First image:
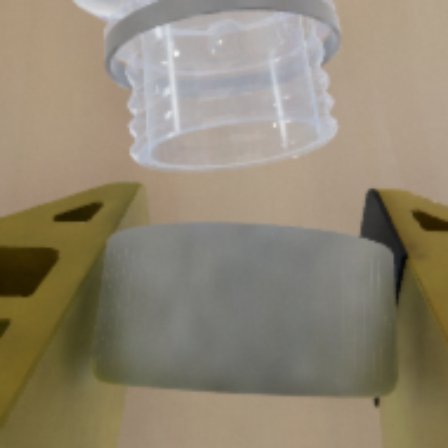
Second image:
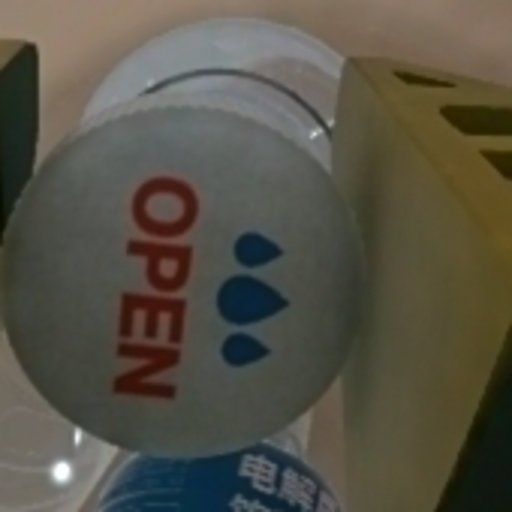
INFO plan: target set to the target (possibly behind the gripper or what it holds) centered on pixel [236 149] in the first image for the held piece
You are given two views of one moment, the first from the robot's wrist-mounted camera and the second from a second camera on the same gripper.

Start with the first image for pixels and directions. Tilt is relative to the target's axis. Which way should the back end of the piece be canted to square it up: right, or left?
It should be canted right.
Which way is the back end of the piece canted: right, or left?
It's canted left.
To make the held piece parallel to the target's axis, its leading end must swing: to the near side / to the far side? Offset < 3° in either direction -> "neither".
Near side
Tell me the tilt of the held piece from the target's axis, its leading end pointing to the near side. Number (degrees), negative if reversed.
-5
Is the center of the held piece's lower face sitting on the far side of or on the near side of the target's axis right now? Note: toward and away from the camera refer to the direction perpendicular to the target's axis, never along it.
Near side
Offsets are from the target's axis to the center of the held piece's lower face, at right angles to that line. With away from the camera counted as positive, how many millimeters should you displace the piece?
4 mm
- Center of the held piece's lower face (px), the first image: (250, 251)
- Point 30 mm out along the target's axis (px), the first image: (266, 398)
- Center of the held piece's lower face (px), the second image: (180, 257)
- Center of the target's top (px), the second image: (203, 211)
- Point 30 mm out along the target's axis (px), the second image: (156, 243)
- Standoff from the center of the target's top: 14 mm
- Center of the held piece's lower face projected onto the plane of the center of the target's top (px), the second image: (199, 241)
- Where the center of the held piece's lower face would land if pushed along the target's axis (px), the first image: (236, 142)
